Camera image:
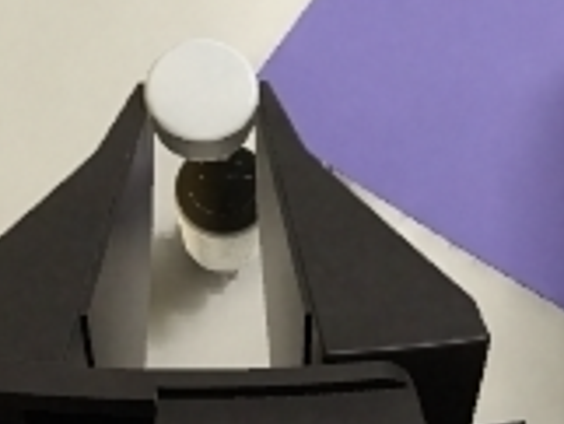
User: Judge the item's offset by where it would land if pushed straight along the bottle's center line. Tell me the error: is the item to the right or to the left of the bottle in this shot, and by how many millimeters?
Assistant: To the left, 4 millimeters

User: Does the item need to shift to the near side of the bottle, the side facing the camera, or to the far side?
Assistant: near

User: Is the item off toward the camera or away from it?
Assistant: away

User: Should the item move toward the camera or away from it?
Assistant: toward
